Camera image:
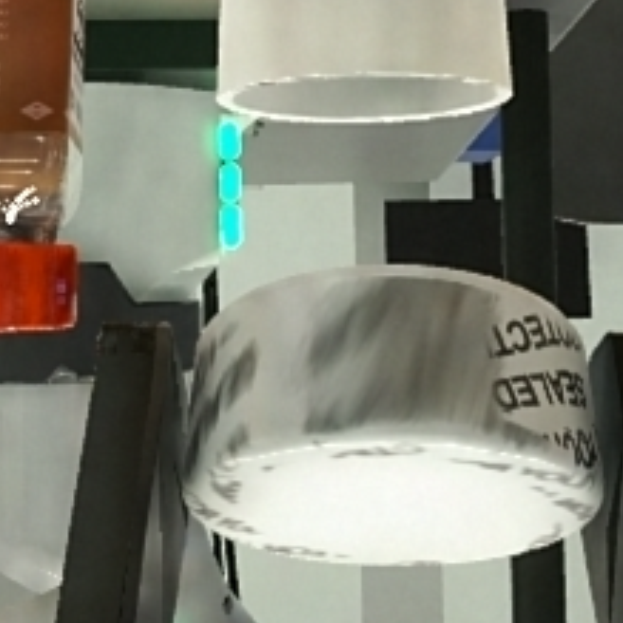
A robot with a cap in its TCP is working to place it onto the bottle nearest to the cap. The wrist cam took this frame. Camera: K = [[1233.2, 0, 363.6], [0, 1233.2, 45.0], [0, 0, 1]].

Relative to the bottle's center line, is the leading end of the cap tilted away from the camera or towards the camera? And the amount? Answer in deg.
Away, 26°
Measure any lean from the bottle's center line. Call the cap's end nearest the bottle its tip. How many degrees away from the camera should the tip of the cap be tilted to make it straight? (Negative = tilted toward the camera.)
-26°
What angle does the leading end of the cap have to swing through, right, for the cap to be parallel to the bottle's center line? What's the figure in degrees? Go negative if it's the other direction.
-1
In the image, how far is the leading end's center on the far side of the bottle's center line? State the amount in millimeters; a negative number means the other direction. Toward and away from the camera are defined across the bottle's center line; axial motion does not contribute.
-1
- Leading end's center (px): (389, 347)
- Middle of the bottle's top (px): (365, 100)
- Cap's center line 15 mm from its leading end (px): (389, 496)
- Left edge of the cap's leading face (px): (198, 347)
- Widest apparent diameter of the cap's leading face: 385 px
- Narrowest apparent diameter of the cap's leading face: 159 px
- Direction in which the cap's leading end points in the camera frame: [0.01, -0.79, 0.61]
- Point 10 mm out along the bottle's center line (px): (367, 195)
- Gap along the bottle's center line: 26 mm
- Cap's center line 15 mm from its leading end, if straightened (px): (393, 502)
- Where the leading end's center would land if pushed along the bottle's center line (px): (383, 99)
